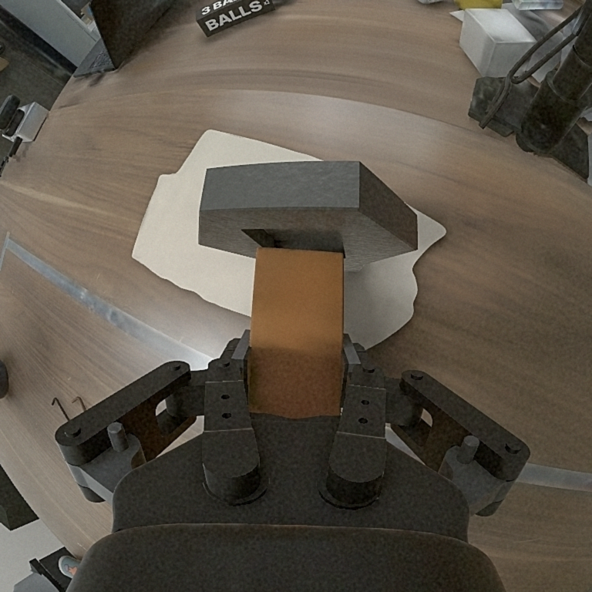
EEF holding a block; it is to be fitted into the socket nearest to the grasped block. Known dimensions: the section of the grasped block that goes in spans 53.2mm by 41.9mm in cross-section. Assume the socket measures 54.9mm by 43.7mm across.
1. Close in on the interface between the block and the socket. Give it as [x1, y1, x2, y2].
[140, 160, 430, 450]
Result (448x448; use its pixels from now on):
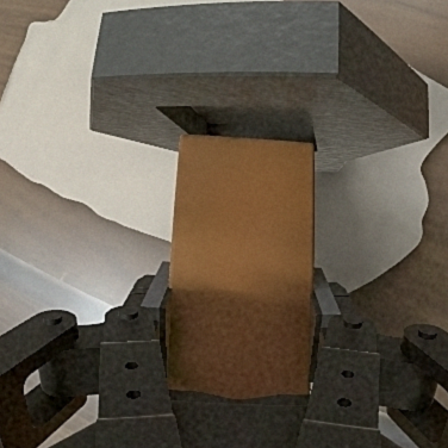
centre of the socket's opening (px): [247, 131]
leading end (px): [245, 164]
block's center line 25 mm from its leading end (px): [241, 232]
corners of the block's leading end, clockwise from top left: [179, 131], [315, 141], [294, 189], [194, 182]
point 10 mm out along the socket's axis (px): [245, 161]
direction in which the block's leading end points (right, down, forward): [0.07, -0.97, 0.24]
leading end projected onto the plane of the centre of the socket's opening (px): [247, 142]
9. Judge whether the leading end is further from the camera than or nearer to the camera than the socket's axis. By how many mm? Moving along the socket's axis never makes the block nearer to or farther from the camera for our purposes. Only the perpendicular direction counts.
16.9 mm further
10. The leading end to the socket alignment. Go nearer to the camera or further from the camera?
nearer
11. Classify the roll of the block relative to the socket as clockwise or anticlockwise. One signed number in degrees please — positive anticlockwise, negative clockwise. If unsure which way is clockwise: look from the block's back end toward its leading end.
-11
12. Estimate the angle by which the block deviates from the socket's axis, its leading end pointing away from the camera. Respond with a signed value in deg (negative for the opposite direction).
9
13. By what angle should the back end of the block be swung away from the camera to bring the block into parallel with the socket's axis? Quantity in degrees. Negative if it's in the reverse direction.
9
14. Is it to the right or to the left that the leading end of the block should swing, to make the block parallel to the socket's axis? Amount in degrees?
0°
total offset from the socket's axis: 16.9 mm
